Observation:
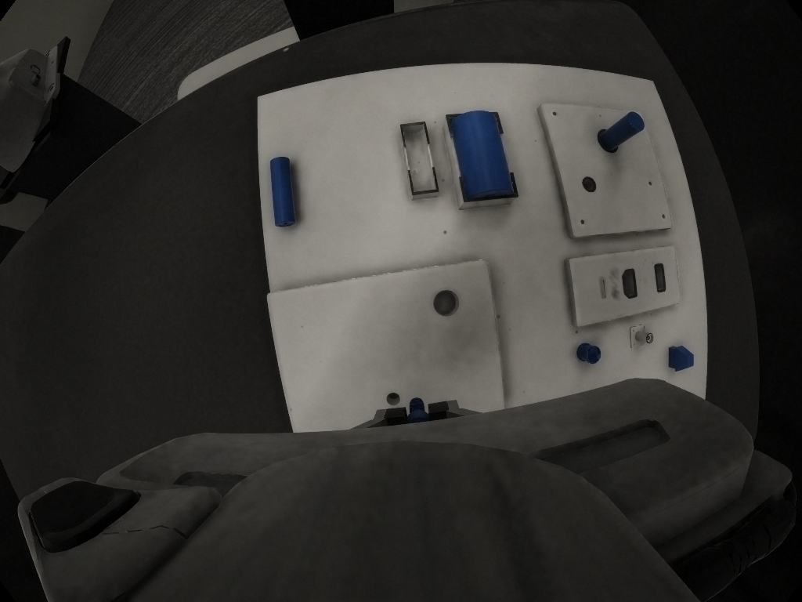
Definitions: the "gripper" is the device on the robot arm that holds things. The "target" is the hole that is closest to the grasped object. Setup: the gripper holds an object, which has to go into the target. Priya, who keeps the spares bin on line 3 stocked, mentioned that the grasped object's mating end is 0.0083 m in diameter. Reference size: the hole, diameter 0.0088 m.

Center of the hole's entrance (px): [393, 399]
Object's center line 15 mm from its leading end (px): [418, 415]
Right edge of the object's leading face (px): [423, 403]
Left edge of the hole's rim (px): [386, 399]
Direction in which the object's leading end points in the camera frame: [-0.01, -0.13, 0.99]
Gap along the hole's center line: 35 mm
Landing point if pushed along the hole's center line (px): [414, 387]
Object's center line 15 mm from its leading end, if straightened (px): [417, 413]
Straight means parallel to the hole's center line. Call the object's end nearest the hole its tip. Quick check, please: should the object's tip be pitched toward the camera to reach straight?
No
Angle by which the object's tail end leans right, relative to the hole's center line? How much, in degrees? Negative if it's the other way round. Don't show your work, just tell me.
0
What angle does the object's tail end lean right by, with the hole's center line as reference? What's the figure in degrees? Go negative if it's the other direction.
0
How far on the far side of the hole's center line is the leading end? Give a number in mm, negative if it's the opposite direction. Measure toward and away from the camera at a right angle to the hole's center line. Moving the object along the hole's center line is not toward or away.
-8
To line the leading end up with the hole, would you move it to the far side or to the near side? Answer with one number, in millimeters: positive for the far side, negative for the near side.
8
